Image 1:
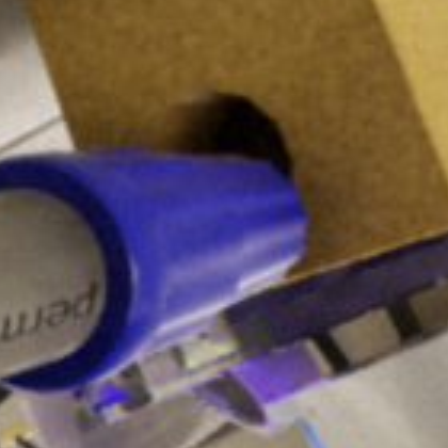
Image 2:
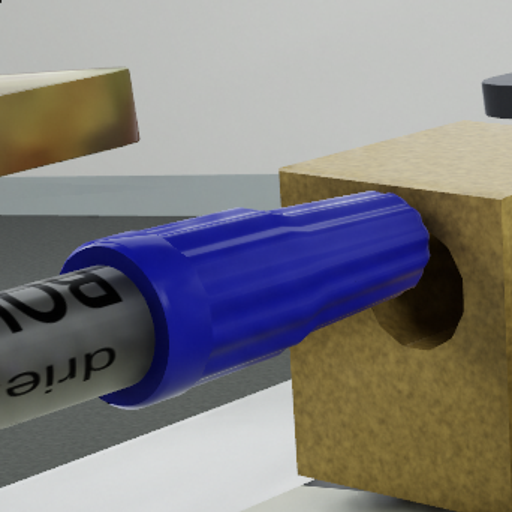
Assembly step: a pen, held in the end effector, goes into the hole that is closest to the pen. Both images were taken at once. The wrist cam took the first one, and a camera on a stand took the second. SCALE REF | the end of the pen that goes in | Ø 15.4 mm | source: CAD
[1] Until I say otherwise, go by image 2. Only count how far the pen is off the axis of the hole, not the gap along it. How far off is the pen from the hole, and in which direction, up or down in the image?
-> 6 mm up

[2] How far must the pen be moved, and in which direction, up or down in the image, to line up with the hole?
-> 6 mm down

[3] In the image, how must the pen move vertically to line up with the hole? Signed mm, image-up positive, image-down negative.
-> -6 mm
